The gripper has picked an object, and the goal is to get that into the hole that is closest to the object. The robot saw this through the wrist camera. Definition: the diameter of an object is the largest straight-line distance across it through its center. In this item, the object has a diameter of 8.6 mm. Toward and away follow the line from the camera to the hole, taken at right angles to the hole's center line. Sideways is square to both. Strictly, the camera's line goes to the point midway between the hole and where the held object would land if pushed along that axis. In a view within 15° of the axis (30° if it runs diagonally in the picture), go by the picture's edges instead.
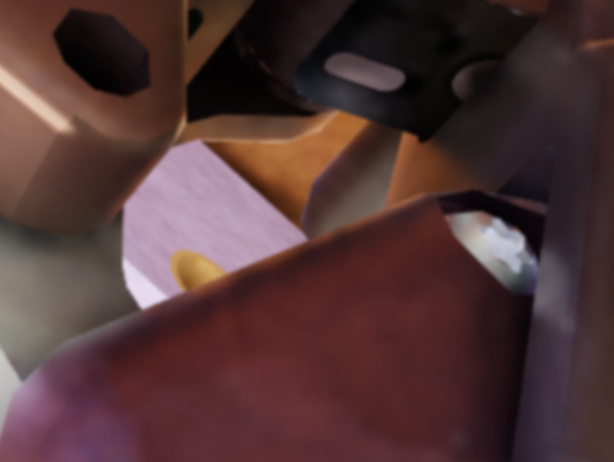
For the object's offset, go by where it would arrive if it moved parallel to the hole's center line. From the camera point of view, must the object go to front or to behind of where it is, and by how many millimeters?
To behind, 5 mm
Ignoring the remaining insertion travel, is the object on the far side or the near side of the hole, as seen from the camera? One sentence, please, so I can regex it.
It is on the near side.
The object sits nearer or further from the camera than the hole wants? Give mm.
Nearer, 5 mm.
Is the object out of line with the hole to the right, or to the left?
right
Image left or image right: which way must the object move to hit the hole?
Image left
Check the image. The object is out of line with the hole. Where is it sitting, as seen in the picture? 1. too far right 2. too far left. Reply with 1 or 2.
1
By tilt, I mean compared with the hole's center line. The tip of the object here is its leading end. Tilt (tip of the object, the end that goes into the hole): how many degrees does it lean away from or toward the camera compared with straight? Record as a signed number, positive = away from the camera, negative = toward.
15°
